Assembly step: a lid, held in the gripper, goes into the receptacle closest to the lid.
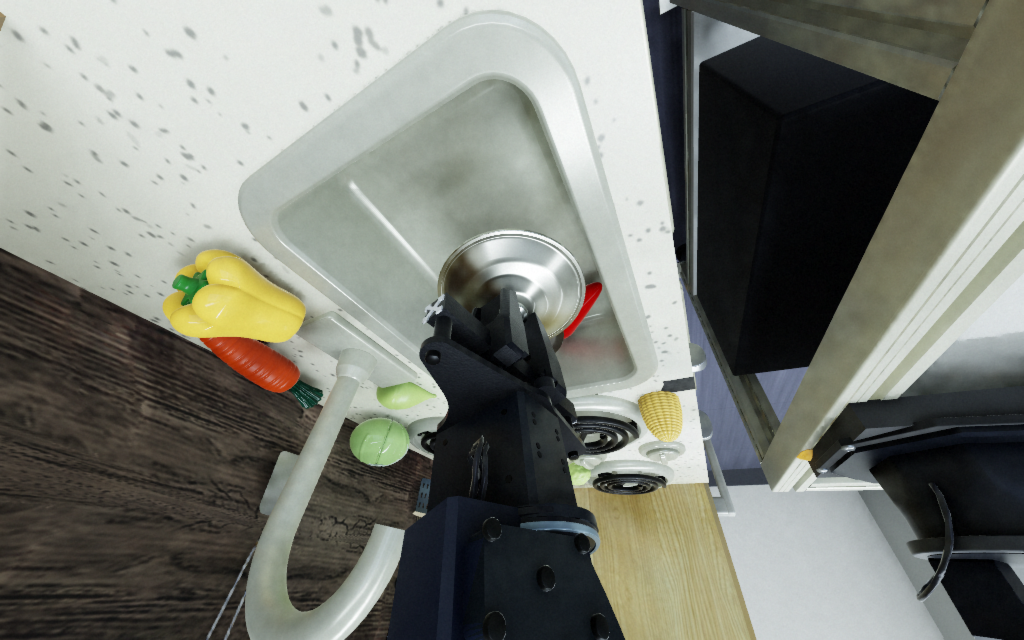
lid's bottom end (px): (511, 296)
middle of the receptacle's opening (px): (490, 317)
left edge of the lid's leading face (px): (437, 289)
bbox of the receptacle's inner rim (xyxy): [255, 50, 641, 405]
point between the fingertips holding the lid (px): (507, 313)
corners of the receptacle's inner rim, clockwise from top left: (255, 222), (517, 50), (641, 378), (481, 405)
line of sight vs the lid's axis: 38.4 deg
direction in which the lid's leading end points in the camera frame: [0.00, -0.68, 0.73]
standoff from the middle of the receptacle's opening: 6.1 mm
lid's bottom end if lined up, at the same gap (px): (489, 324)
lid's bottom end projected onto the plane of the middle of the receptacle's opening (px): (512, 289)

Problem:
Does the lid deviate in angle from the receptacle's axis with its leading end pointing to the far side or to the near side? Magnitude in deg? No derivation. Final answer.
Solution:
far side, 7.1 deg

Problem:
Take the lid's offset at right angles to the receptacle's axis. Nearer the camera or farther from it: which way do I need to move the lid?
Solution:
Farther from it.

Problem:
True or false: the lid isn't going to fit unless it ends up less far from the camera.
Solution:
False

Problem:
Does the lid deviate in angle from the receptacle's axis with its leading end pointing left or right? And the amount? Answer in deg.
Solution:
left, 3.1 deg
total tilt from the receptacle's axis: 7.8 deg
